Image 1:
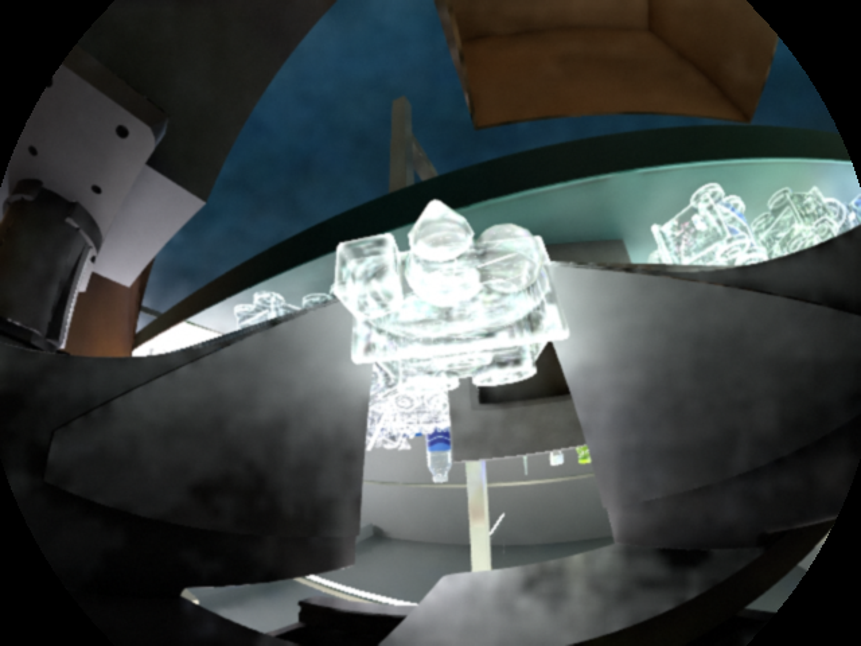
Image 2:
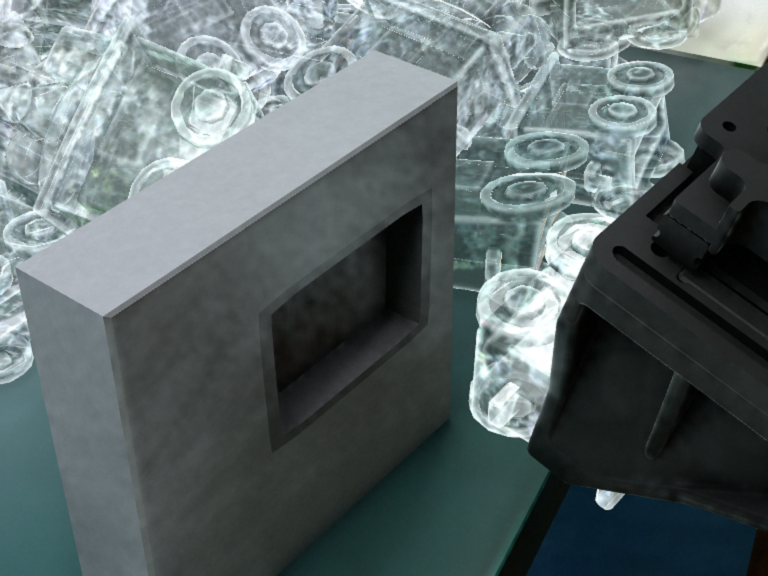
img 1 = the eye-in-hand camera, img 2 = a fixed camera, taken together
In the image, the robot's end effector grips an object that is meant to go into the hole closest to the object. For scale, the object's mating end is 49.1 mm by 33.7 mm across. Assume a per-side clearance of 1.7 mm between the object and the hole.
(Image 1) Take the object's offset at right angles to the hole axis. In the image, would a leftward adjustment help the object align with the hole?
No
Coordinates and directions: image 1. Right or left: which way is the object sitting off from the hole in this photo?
left
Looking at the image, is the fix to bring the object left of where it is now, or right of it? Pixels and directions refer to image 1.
The fix is to bring it right.
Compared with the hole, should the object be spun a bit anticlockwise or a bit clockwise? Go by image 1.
clockwise
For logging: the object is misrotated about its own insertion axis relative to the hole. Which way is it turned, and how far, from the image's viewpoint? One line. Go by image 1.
counterclockwise 2 degrees
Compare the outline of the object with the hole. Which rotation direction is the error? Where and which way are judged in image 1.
Counterclockwise
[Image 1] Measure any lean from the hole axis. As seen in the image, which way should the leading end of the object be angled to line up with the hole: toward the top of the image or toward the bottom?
top
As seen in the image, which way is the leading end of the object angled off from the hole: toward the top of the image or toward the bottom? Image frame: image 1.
bottom
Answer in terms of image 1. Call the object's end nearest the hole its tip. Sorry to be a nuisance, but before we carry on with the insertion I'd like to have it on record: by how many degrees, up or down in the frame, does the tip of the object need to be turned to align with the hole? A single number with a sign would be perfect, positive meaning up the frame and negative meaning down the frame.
+4°
